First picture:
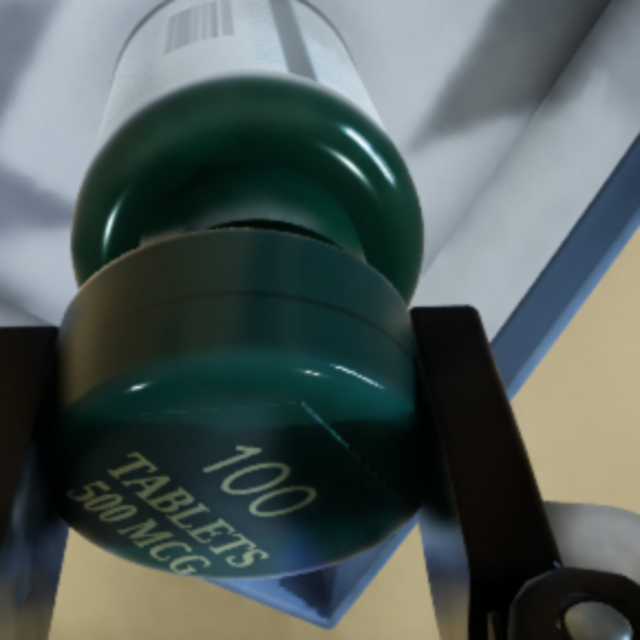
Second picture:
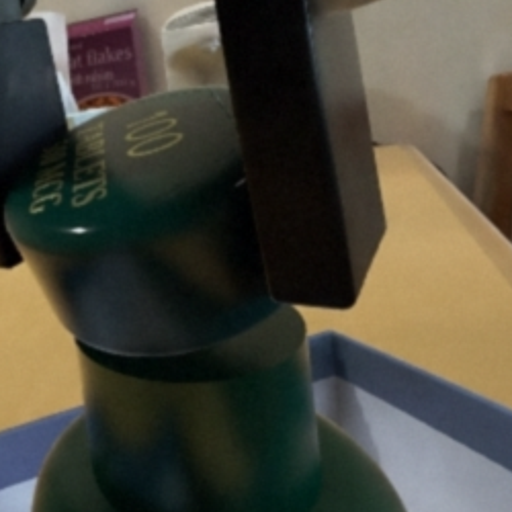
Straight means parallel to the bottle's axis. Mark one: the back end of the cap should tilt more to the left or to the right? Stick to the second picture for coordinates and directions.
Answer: right
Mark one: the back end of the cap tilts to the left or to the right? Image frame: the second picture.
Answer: left
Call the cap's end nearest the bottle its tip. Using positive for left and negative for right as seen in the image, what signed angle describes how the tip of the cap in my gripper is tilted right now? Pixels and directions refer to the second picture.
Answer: -12°
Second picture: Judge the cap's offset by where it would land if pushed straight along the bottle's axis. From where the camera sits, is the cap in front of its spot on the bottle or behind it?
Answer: behind
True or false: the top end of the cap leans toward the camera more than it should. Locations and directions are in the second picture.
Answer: True
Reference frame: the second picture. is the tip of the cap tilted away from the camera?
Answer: yes
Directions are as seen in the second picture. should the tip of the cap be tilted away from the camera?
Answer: no
